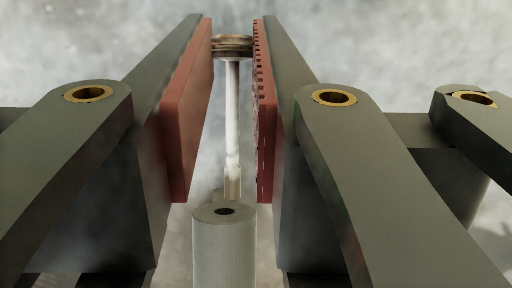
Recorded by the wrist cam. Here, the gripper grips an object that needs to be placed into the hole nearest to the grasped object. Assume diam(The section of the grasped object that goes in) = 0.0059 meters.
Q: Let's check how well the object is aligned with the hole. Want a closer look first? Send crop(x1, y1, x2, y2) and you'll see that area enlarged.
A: crop(180, 100, 310, 230)
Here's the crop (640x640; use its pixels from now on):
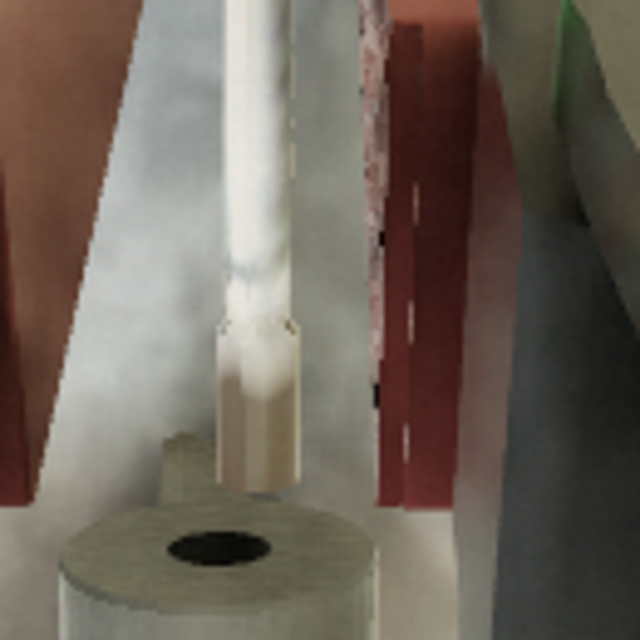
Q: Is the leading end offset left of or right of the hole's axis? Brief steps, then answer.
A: Leading end at (258, 479), hole at (219, 548)
Gap along the axis ≈ 5.9 mm
Pushed straight in, it lands at (258, 557)
Its miss has a component of 38.6 px right
Scale that way ≈ 13.7 px/mm
Offset = 38.6 / 13.7 = 2.8 mm
Final answer: right
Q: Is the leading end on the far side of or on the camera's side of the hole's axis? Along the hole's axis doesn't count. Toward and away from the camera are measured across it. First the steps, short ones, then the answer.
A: Leading end at (258, 479), hole at (219, 548)
Gap along the axis ≈ 5.9 mm
Pushed straight in, it lands at (258, 557)
Its miss has a component of 9.6 px towards the camera
Scale that way ≈ 4.66 px/mm
Offset = 9.6 / 4.66 = 2.1 mm
Final answer: camera's side
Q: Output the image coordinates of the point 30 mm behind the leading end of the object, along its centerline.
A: (258, 64)
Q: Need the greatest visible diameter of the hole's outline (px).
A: 105 px
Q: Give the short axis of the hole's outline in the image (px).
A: 35 px
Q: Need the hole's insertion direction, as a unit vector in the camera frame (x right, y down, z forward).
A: [-0.01, 0.99, 0.16]
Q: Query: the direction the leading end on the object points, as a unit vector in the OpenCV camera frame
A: [-0.01, 0.99, 0.17]
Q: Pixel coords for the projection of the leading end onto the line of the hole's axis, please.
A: (219, 471)
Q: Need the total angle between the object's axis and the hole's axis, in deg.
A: 1°
